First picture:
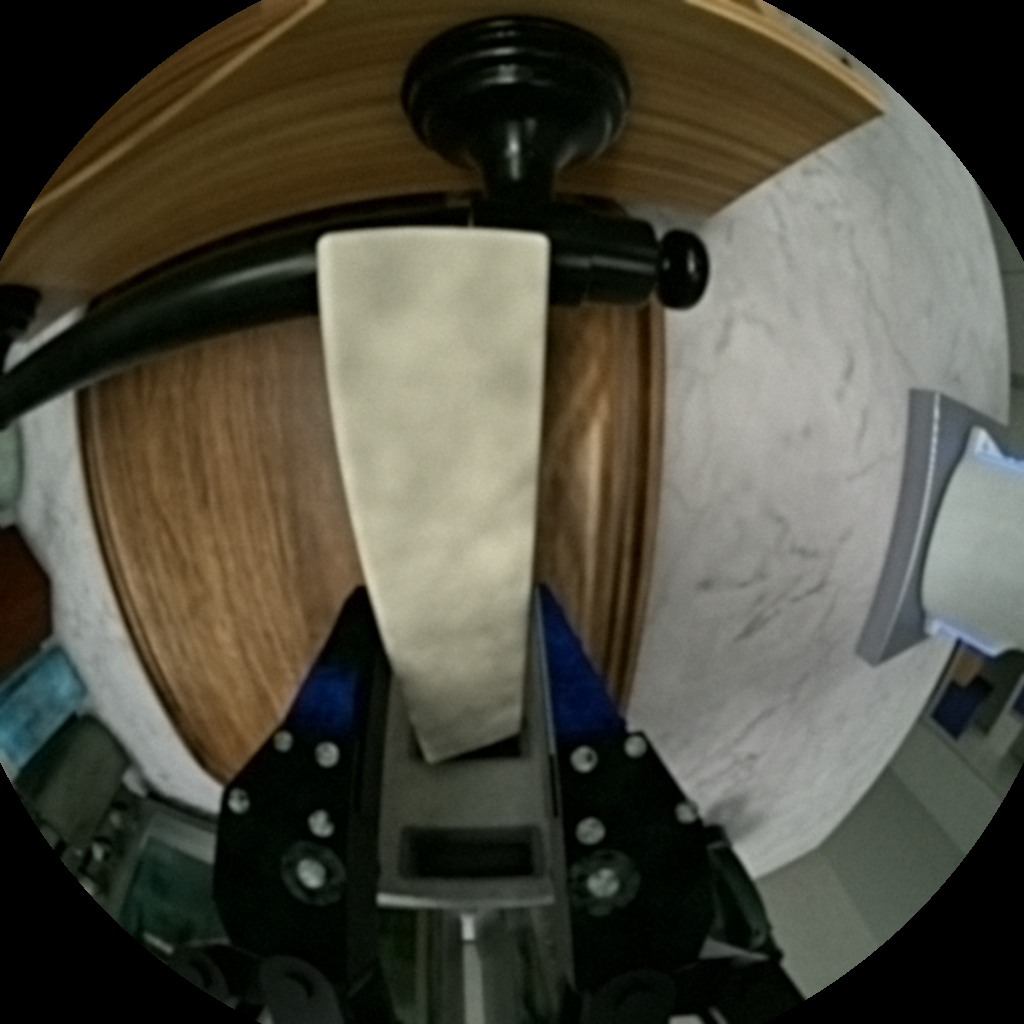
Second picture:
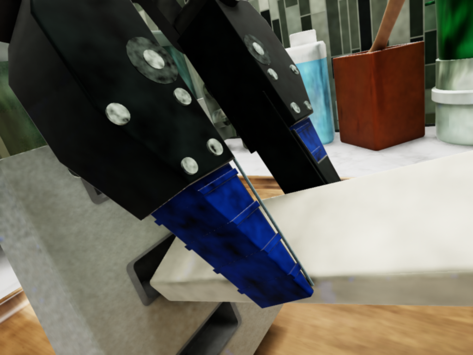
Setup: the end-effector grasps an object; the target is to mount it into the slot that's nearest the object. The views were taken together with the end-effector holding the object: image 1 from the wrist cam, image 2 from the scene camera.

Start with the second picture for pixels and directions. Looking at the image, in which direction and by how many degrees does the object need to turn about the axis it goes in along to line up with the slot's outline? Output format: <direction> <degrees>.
clockwise 21
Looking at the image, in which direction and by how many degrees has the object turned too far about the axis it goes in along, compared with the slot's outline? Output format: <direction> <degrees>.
counterclockwise 21
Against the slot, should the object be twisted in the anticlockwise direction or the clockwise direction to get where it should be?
clockwise
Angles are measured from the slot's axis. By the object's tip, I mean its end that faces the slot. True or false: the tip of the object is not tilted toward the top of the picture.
True
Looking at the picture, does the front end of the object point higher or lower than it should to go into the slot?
lower
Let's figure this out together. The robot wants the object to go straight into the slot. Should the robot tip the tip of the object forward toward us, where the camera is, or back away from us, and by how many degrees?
Forward toward us, 3 degrees.
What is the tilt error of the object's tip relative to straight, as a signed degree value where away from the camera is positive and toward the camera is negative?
+3°
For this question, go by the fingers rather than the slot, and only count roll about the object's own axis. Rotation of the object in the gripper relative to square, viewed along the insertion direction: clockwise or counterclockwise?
Counterclockwise
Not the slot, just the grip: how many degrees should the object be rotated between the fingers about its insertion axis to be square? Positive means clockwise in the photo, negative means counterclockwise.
22°
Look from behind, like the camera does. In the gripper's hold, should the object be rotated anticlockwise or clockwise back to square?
It should be rotated clockwise by 22 degrees.
